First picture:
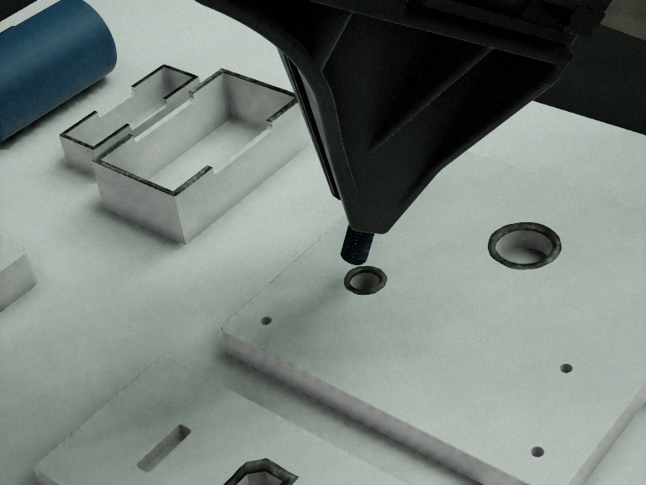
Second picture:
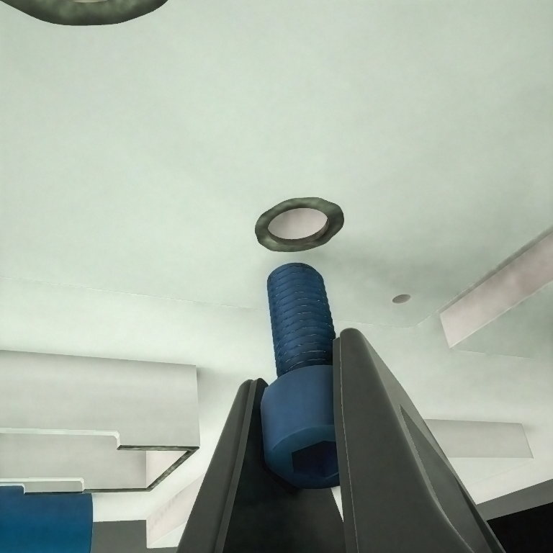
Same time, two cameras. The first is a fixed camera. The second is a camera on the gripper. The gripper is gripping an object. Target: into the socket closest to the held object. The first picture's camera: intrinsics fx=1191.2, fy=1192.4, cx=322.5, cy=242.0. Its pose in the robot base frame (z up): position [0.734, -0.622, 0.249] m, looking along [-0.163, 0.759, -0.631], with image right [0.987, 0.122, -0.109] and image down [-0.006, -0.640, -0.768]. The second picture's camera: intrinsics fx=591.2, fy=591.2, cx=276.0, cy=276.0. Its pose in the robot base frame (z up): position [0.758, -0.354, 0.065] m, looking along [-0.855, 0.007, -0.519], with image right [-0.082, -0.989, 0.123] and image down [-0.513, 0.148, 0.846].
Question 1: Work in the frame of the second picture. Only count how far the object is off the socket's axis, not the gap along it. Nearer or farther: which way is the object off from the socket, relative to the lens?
Farther
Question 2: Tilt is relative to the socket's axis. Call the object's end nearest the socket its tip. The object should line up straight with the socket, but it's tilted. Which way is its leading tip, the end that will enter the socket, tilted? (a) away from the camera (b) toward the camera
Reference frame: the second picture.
a
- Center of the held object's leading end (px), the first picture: (353, 256)
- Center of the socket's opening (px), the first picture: (364, 279)
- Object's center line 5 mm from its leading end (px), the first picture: (357, 244)
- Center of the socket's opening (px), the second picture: (298, 227)
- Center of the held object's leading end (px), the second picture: (294, 283)
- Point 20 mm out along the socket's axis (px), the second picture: (320, 353)
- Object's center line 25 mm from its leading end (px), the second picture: (320, 433)
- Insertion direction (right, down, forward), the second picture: [-0.12, -0.85, 0.52]
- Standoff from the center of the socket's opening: 7.6 mm
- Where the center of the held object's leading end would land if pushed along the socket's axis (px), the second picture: (287, 239)
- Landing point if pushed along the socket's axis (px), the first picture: (356, 276)
